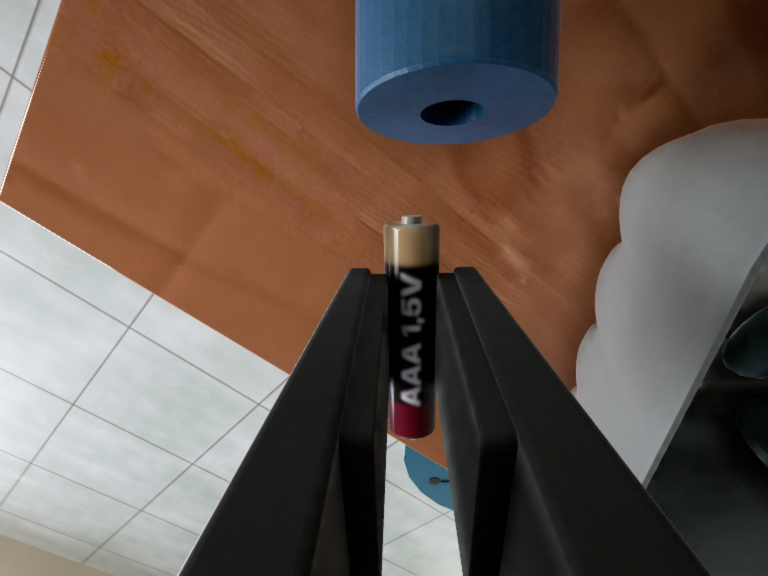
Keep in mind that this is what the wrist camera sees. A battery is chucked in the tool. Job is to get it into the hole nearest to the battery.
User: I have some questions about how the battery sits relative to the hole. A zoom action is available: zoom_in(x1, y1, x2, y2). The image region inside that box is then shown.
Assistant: zoom_in(220, 60, 600, 440)
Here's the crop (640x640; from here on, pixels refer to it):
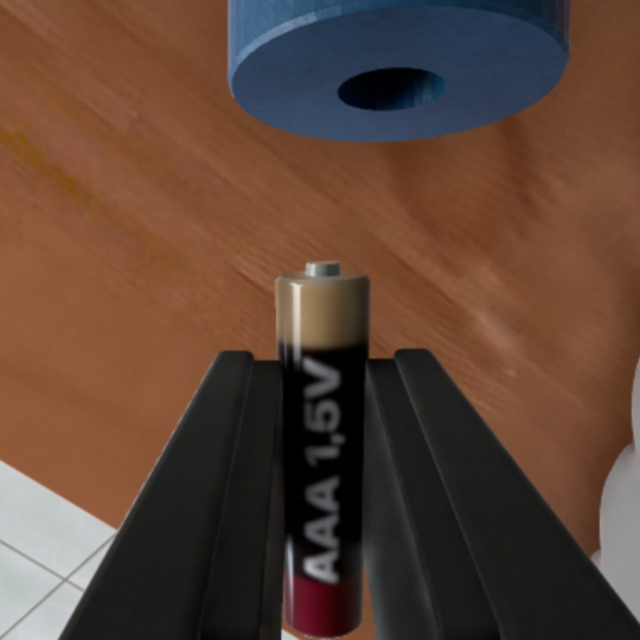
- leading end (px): (323, 262)
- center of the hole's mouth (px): (390, 91)
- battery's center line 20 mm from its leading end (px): (322, 435)
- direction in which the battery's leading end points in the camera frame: [-0.02, -0.96, -0.28]
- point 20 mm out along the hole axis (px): (387, 280)
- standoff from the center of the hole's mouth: 18.2 mm
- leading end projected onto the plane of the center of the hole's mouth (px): (324, 90)

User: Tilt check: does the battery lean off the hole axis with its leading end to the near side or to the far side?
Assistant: near side

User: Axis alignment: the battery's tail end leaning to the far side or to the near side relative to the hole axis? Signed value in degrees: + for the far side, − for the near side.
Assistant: 13

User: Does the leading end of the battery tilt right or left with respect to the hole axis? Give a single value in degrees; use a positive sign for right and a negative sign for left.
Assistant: 0

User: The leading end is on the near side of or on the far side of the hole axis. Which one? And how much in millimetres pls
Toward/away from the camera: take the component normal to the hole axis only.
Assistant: near side, 0.9 mm

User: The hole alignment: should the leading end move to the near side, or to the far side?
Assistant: far side
